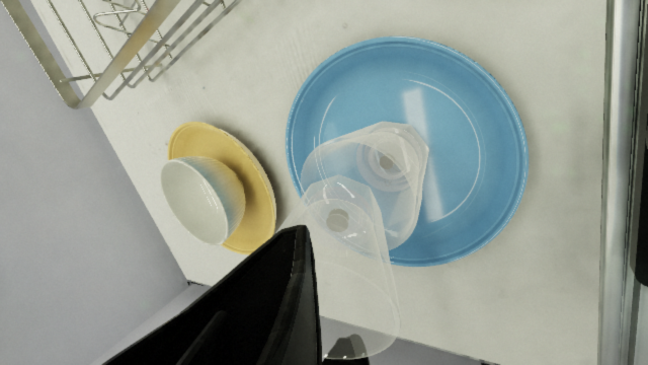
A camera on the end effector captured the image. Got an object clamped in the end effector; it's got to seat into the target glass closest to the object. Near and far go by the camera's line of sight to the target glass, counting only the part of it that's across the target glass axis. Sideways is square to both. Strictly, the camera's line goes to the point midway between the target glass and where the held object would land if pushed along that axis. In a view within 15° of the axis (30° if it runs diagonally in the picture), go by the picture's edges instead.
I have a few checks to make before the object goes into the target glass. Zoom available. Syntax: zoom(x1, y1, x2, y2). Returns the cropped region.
zoom(130, 50, 430, 350)
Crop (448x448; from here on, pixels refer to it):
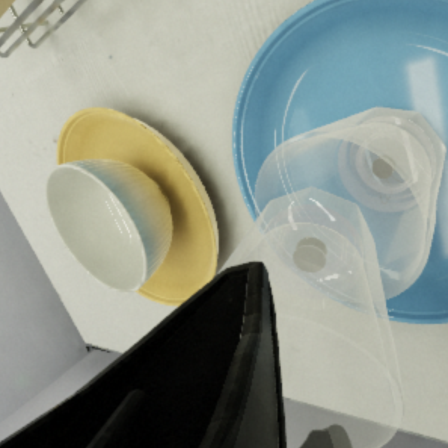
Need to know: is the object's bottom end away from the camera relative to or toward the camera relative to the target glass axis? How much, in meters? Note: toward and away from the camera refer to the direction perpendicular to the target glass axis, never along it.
0.0015 m toward
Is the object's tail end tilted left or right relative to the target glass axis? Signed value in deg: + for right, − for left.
17.5
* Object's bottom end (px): [314, 236]
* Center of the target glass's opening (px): [332, 224]
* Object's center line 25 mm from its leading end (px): [304, 279]
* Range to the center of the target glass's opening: 17.4 cm
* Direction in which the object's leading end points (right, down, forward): [0.19, -0.52, 0.84]
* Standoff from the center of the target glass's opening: 0.0153 m
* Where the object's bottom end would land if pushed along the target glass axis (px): [330, 219]
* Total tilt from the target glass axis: 19.0°
